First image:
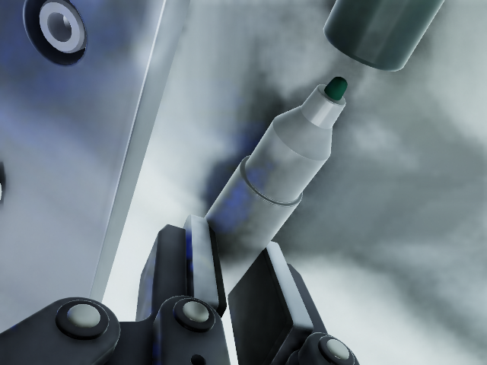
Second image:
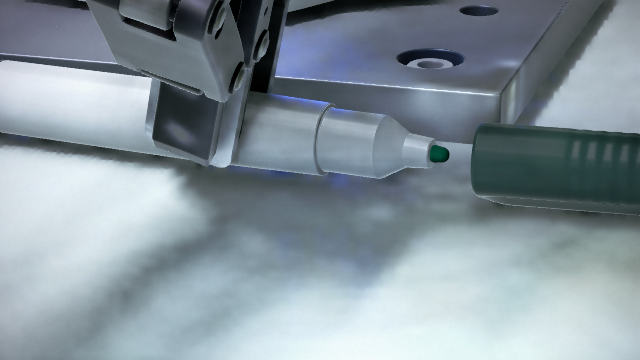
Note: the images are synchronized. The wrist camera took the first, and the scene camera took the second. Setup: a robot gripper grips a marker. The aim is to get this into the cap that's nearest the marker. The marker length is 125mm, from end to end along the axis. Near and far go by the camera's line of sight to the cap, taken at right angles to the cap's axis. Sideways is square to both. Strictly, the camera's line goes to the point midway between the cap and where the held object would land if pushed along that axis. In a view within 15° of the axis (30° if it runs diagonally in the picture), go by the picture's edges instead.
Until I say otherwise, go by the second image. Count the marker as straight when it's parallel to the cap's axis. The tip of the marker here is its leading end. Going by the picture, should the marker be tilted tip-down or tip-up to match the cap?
tip-up

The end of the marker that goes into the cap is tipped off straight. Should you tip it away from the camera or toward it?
away

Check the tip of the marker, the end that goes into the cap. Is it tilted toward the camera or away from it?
Toward the camera
